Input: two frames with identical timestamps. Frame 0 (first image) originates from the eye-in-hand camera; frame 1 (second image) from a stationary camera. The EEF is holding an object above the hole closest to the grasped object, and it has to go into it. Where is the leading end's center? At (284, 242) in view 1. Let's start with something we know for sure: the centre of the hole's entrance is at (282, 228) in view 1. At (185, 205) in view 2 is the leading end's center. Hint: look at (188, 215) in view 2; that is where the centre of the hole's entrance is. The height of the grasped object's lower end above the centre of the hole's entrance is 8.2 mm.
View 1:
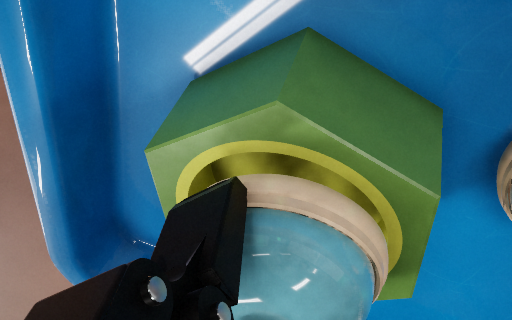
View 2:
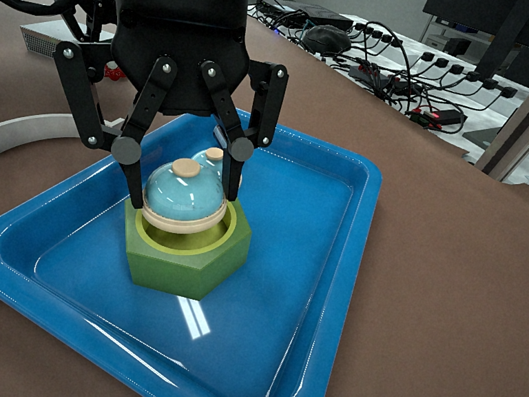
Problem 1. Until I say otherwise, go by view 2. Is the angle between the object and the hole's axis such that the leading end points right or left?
Left

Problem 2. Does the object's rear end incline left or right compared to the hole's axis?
Right

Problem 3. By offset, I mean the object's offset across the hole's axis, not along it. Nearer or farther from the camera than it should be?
farther

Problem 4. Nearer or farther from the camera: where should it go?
nearer

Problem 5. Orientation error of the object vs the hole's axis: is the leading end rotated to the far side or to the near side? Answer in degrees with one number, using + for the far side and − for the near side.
-3.5
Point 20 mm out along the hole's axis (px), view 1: (267, 276)
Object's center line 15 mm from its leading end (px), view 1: (275, 281)
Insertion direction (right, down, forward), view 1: [0.28, -0.67, 0.68]
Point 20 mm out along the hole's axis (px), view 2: (187, 197)
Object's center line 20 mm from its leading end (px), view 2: (185, 185)
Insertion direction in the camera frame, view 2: [-0.17, 0.74, 0.66]
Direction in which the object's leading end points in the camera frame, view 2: [-0.19, 0.78, 0.60]
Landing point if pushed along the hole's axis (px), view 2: (185, 212)
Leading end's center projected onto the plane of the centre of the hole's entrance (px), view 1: (289, 223)
